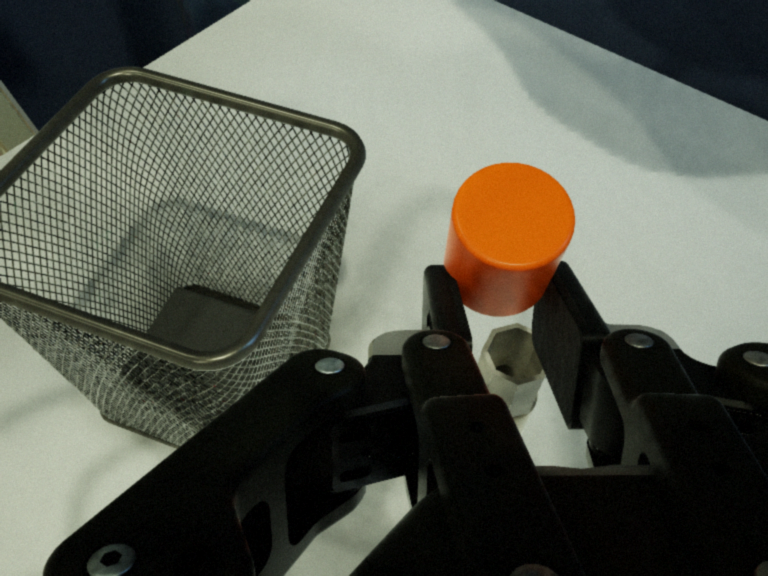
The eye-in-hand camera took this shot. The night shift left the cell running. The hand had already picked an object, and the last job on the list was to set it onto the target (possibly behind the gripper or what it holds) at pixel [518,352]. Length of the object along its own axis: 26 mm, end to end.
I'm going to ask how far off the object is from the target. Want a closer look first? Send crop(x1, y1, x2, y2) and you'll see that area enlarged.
crop(340, 90, 700, 450)
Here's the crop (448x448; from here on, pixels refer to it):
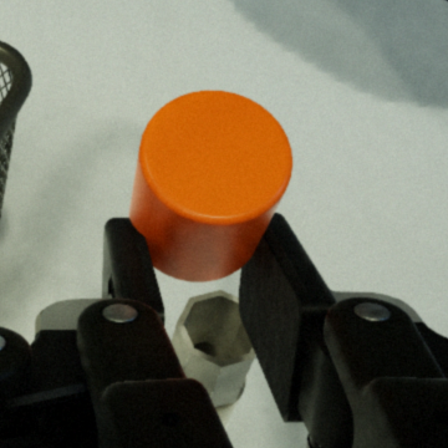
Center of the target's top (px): (221, 327)
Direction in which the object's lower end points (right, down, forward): [0.01, 0.39, 0.92]
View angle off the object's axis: 26°
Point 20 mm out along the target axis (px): (239, 275)
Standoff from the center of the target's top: 35.9 mm
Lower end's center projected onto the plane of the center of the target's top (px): (169, 322)
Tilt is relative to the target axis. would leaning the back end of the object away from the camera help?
yes
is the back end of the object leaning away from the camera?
no
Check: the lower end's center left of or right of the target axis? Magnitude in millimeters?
Left, 11.0 mm
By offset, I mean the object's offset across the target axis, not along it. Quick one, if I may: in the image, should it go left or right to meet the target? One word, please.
right
